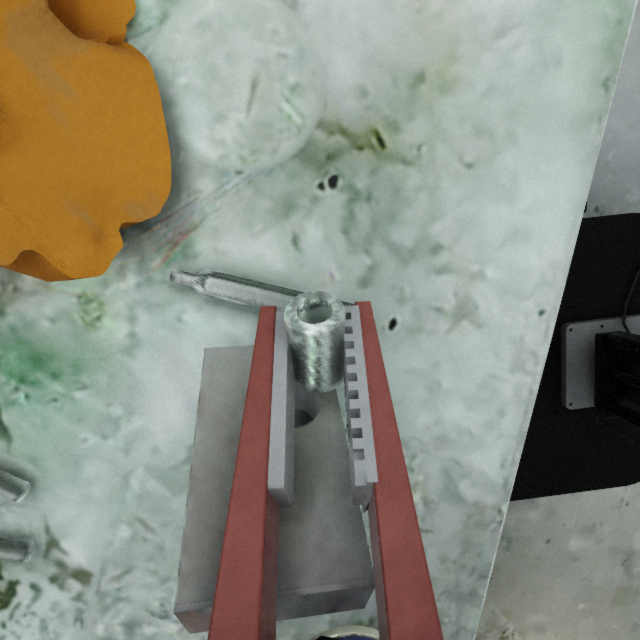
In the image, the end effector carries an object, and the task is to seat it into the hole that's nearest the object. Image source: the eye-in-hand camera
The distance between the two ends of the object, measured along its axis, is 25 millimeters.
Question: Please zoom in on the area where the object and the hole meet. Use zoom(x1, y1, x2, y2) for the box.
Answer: zoom(220, 270, 420, 470)
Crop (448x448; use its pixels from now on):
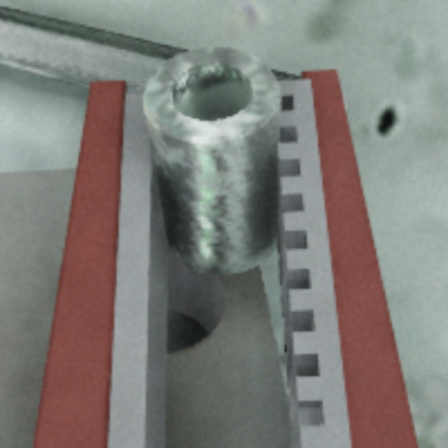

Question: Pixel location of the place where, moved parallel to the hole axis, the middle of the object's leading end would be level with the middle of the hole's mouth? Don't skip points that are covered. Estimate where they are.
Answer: (218, 295)

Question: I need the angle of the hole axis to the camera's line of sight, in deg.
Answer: 36

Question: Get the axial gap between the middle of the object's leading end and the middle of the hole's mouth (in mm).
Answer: 12.6

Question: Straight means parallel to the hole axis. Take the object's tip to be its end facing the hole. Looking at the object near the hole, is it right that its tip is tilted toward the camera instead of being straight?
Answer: No

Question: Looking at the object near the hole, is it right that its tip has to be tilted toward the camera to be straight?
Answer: Yes

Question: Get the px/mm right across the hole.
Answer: 7.8

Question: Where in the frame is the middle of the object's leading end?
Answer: (223, 232)

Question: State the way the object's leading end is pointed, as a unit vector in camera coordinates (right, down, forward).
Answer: [0.05, 0.66, 0.75]

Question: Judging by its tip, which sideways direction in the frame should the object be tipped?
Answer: Left

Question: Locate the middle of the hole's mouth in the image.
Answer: (154, 298)
